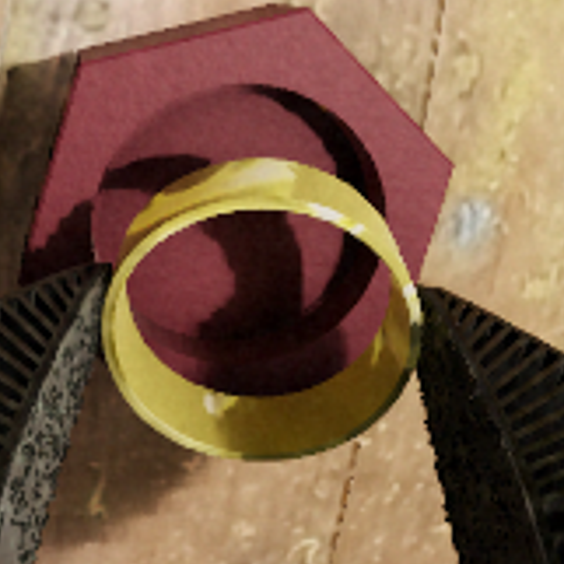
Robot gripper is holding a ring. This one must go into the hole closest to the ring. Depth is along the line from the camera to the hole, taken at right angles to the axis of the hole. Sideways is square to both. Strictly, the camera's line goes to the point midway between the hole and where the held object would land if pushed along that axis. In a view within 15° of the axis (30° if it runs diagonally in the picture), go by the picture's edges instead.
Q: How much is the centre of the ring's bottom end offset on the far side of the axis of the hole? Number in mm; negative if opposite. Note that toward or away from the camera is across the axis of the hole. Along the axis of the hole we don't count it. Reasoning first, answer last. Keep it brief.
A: Leading end at [258, 288], hole at [243, 229]
Gap along the axis ≈ 10.1 mm
Pushed straight in, it lands at [248, 271]
Its miss has a component of 39.0 px to the far side
Scale that way ≈ 4.9 px/mm
Offset = 39.0 / 4.9 = 8.0 mm
So: 8.0
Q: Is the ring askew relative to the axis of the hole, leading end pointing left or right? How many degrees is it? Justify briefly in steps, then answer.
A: Leading end at [258, 288]
20 mm back along its center line: [262, 340]
If it were straight, that would be at [283, 326]
The difference has a component of 25.4 px left
At about 6.2 px/mm, that's 25.4 / 6.2 = 4.1 mm
Its rear end leans asin(4.1 / 20) = 12° that way, so its leading end points right
So: 12° right
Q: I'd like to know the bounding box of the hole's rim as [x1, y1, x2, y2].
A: [91, 83, 386, 363]
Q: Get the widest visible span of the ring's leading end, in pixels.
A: 286
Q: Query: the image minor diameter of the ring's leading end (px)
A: 247
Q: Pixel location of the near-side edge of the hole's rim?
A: [163, 104]
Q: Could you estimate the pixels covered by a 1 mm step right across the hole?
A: 5.3
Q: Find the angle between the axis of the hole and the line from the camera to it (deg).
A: 18
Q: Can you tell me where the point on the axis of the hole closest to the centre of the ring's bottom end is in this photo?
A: [253, 243]
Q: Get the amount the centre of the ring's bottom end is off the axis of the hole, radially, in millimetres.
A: 8.8
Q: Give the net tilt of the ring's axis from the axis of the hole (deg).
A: 12
